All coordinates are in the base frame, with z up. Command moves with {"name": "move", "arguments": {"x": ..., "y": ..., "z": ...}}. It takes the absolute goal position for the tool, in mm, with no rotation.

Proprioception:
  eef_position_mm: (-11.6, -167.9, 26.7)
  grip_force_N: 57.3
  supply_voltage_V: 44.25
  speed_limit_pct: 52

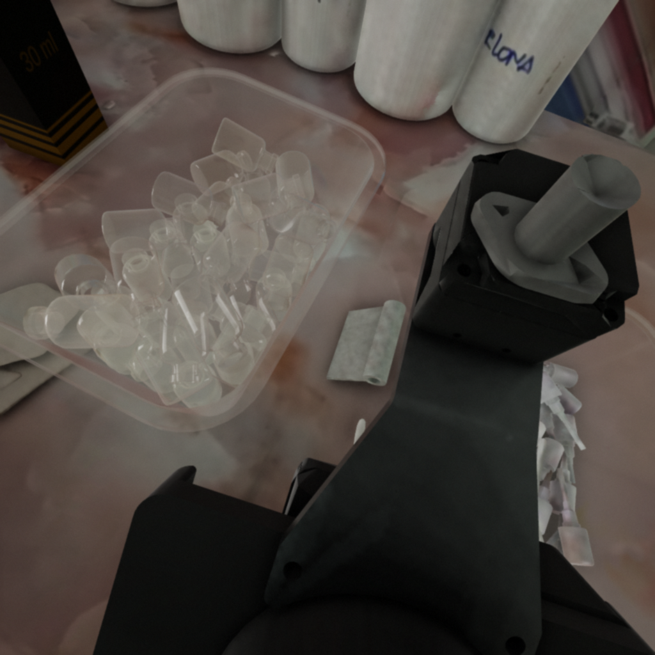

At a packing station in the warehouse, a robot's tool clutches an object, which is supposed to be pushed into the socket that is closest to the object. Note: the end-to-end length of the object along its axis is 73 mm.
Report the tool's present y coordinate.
-167.9
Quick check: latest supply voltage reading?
44.25 V
